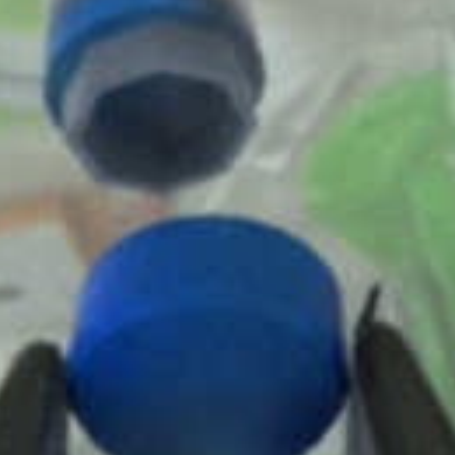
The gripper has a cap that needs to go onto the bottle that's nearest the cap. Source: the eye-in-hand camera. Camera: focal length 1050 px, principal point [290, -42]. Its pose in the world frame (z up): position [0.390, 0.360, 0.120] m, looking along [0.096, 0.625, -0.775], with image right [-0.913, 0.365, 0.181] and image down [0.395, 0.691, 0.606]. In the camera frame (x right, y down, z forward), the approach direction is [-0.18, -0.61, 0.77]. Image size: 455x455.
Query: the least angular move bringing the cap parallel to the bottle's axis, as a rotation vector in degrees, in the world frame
[-11, -5, 0]
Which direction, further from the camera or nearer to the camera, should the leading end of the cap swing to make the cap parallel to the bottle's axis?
nearer
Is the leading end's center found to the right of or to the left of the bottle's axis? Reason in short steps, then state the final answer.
Leading end at [210, 313], bottle at [162, 131]
Gap along the axis ≈ 19.1 mm
Pushed straight on, it lands at [189, 165]
Its miss has a component of 23.1 px to the right
Scale that way ≈ 9.19 px/mm
Offset = 23.1 / 9.19 = 2.5 mm
Answer: right
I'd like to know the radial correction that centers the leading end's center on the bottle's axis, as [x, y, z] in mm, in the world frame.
[0.3, -6.5, 0.0]
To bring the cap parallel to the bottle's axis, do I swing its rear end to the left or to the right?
right
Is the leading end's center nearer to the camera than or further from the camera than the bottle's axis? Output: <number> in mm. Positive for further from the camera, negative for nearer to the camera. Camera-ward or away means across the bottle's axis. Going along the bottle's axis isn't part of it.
+6.0
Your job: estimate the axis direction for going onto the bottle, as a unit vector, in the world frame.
[0.00, 0.00, -1.00]
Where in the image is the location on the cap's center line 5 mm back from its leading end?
[208, 356]
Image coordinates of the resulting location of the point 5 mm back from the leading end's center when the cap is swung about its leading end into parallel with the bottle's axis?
[217, 359]
